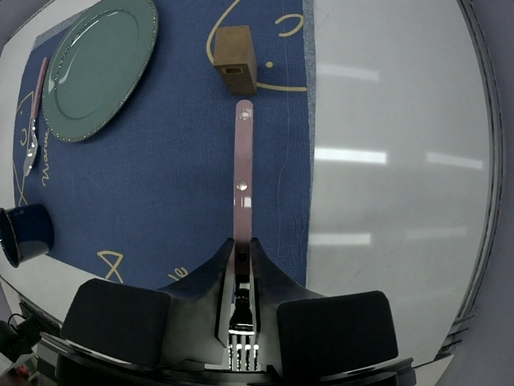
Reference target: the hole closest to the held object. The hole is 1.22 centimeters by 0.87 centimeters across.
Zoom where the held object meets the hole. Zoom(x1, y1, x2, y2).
zoom(180, 40, 300, 160)
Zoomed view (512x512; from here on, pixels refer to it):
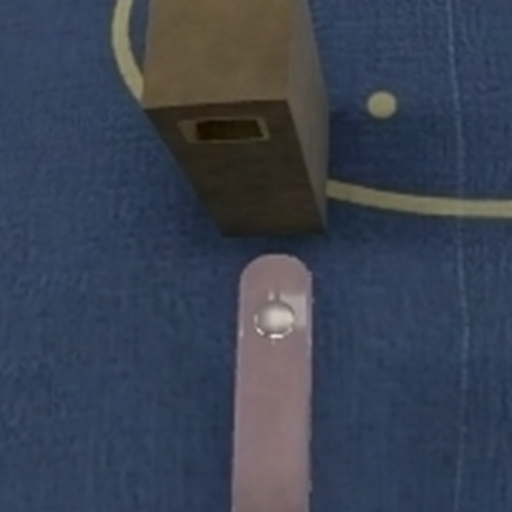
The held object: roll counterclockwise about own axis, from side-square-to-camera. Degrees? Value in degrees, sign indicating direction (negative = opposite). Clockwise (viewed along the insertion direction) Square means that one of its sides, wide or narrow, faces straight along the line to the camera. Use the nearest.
3
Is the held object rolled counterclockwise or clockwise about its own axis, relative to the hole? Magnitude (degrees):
Clockwise, 5°
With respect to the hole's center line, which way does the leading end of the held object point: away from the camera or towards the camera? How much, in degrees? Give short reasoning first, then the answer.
If it were straight, the held object would be seen about 73° from end-on
It's seen about 66° from end-on
Its back end leans 73 - 66 = 7° towards the camera, so its leading end points away from the camera
Answer: Away, 7°
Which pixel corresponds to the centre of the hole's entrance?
[224, 130]
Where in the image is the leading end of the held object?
[277, 262]
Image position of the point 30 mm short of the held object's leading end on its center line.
[272, 439]
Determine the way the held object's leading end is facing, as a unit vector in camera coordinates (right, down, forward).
[0.01, -1.00, 0.01]
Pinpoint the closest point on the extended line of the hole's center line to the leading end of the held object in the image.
[218, 266]
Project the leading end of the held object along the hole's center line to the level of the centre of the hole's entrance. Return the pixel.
[281, 123]
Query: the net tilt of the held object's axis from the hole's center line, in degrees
7°
